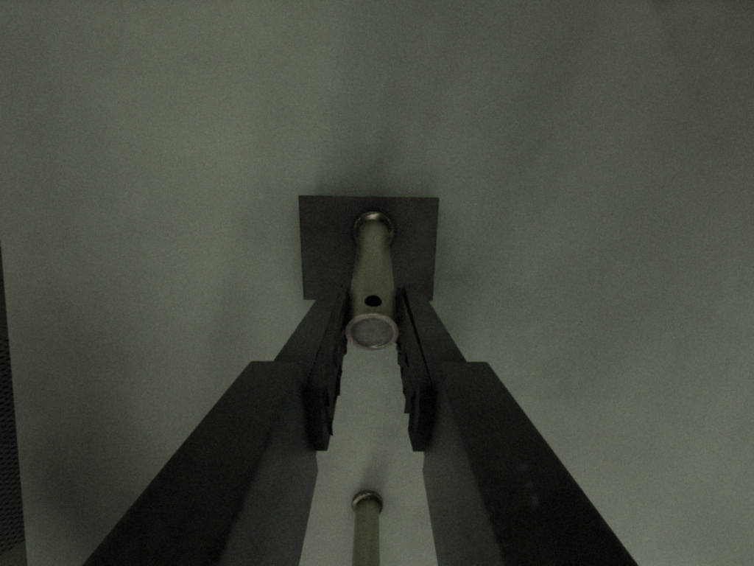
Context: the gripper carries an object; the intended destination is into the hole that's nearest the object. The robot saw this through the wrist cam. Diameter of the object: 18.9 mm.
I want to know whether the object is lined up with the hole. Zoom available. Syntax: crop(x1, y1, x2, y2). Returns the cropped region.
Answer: crop(220, 90, 530, 400)
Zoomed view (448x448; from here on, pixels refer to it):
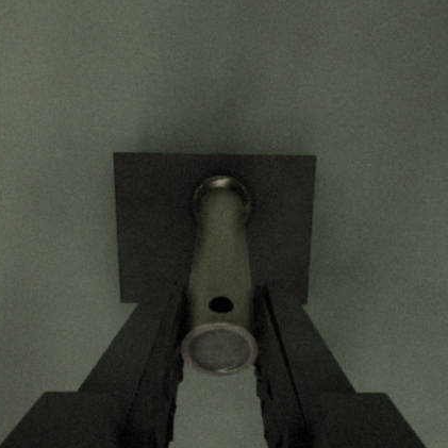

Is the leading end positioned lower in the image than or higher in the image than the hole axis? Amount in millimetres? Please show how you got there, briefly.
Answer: Leading end at x=221, y=203, hole at x=222, y=204
Gap along the axis ≈ 13.8 mm
Pushed straight in, it lands at x=221, y=204
Its miss has a component of 0.1 px down in the image
Scale that way ≈ 2.78 px/mm
Offset = 0.1 / 2.78 = 0.0 mm
Answer: 0.0 mm

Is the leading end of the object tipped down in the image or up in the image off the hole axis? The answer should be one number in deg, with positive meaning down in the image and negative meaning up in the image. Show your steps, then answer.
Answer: Leading end at x=221, y=203
50 mm back along its center line: x=220, y=302
If it were straight, that would be at x=220, y=195
The difference has a component of 108.8 px down in the image
At about 5.21 px/mm, that's 108.8 / 5.21 = 20.9 mm
Its top leans asin(20.9 / 50) = 25° that way, so its leading end points up in the image
Answer: -25

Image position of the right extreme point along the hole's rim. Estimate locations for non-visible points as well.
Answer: x=251, y=204

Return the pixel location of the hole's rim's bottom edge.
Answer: x=222, y=234

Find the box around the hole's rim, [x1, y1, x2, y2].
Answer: [192, 174, 251, 234]

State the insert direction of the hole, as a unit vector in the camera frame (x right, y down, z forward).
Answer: [-0.01, -0.19, 0.98]

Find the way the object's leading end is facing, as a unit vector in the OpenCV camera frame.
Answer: [-0.01, -0.59, 0.81]

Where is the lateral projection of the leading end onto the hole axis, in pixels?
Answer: x=222, y=203
